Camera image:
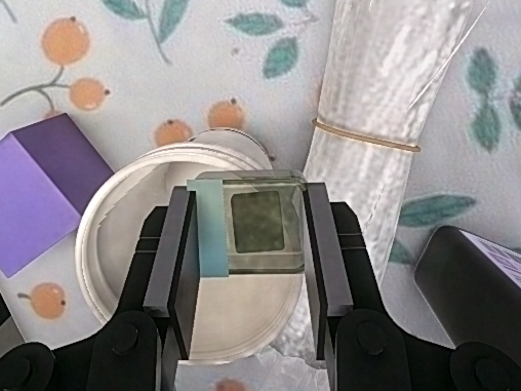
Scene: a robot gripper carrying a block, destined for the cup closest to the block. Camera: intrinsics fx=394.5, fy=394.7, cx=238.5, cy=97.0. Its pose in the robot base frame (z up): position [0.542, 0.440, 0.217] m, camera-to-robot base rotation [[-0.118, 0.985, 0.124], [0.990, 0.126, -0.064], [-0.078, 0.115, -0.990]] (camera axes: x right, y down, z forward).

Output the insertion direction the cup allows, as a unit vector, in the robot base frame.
[0.00, 0.00, -1.00]
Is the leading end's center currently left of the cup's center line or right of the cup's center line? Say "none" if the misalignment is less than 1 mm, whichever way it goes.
Right
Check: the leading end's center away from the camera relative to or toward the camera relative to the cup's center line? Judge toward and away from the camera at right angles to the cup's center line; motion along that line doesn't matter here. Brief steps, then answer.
Leading end at [251, 211], cup at [187, 265]
Gap along the axis ≈ 2.9 mm
Pushed straight in, it lands at [252, 208]
Its miss has a component of 73.2 px toward the camera
Scale that way ≈ 2.92 px/mm
Offset = 73.2 / 2.92 = 25.1 mm
=> Toward
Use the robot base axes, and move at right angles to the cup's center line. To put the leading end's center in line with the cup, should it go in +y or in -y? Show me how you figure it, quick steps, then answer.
Move right ≈ -15.4 mm, along [0.14, 0.99, 0.00]
Move away from the camera ≈ 25.1 mm, along [0.99, -0.14, 0.00]
y: -15.4 × 0.99 + 25.1 × -0.14 = -18.8 mm
=> -y
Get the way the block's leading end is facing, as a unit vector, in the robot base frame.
[0.09, 0.00, -1.00]
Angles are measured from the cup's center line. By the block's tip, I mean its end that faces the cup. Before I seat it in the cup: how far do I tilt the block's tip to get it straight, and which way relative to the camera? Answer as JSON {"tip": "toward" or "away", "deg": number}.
{"tip": "toward", "deg": 5}
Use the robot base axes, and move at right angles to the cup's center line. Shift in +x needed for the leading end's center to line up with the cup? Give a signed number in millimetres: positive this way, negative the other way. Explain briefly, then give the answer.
Move right ≈ -15.4 mm, along [0.14, 0.99, 0.00]
Move away from the camera ≈ 25.1 mm, along [0.99, -0.14, 0.00]
x: -15.4 × 0.14 + 25.1 × 0.99 = 22.7 mm
=> +22.7
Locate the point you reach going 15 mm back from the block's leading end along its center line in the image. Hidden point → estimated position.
[249, 229]
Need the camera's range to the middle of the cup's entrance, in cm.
14.2 cm
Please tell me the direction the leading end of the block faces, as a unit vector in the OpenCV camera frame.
[0.07, -0.03, 1.00]
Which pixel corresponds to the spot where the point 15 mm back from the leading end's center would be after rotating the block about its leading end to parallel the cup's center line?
[249, 233]
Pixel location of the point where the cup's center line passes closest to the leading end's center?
[185, 270]
